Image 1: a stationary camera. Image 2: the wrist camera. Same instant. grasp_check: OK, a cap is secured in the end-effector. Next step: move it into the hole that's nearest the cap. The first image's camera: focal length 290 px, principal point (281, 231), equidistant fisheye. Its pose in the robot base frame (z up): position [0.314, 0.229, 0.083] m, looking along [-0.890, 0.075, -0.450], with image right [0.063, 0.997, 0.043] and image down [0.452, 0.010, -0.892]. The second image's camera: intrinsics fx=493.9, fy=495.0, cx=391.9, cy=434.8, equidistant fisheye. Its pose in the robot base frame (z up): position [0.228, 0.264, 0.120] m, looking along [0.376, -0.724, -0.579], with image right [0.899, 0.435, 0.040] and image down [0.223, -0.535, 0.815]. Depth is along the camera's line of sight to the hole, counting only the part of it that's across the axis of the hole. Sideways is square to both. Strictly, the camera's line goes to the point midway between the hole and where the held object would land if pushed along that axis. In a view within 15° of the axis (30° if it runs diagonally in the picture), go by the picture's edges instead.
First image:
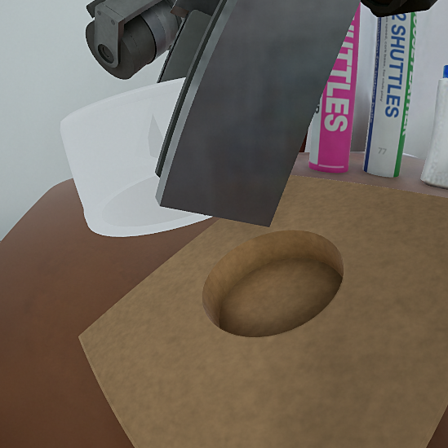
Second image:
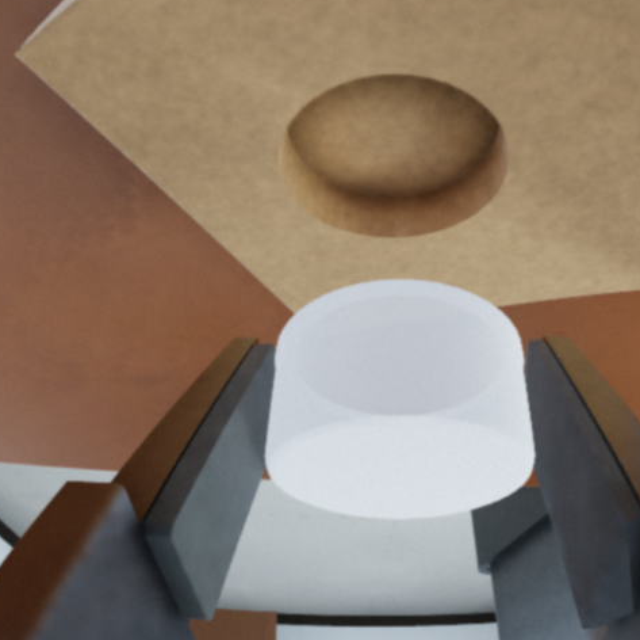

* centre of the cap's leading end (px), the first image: (178, 187)
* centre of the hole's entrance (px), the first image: (269, 275)
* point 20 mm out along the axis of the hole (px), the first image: (245, 216)
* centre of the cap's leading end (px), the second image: (399, 365)
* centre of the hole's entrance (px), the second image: (393, 168)
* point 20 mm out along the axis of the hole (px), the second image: (395, 254)
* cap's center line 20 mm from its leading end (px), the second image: (400, 480)
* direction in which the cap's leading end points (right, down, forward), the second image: [0.00, -0.89, 0.45]
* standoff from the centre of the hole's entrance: 34.1 mm
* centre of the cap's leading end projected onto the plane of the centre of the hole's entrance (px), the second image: (396, 209)
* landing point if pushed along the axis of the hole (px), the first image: (234, 297)
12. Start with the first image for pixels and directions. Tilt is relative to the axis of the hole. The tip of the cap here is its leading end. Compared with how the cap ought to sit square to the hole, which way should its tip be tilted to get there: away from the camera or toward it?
Away from the camera
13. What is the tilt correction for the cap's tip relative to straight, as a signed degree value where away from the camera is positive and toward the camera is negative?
+2°
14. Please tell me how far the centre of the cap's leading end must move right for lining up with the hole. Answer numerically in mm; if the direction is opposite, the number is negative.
11.2
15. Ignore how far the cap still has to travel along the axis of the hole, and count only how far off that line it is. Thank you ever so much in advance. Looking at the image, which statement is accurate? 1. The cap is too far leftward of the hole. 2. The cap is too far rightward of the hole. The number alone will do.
1
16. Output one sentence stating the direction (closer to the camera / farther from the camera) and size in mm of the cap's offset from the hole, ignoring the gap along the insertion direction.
The cap is 2.2 mm closer to the camera.
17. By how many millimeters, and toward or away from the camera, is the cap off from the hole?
2.2 mm toward the camera.
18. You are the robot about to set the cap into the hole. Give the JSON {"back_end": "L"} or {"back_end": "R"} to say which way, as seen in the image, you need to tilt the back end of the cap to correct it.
{"back_end": "L"}
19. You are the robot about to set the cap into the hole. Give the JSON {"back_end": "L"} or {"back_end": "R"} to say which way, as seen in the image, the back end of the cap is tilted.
{"back_end": "R"}
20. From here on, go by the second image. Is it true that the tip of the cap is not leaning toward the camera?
Yes
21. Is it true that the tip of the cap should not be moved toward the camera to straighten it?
No
